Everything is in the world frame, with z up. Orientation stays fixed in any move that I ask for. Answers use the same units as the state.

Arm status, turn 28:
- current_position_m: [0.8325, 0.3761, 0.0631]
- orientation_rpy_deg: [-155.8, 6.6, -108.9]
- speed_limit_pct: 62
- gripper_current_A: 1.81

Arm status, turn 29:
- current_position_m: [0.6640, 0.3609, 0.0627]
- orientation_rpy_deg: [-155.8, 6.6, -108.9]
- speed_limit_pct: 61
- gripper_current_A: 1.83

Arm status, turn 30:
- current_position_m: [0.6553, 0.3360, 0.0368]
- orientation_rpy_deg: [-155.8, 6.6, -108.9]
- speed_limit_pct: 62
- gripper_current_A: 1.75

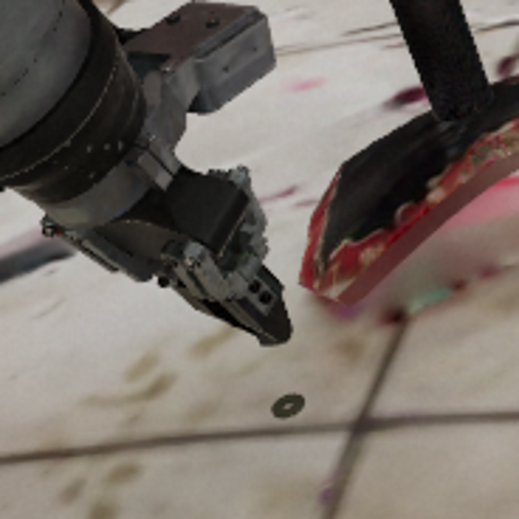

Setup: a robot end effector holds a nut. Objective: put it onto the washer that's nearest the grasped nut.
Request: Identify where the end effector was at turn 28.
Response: [0.8325, 0.3761, 0.0631]

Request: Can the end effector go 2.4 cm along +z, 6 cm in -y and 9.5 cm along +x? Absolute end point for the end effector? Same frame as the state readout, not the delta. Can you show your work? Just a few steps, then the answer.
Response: Now at [0.6553, 0.3360, 0.0368]
Move by [0.0950, -0.0600, 0.0240]
x: 0.6553 + 0.0950 = 0.7503
y: 0.3360 - 0.0600 = 0.2760
z: 0.0368 + 0.0240 = 0.0608
=> [0.7503, 0.2760, 0.0608]

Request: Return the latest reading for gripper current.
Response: 1.75 A
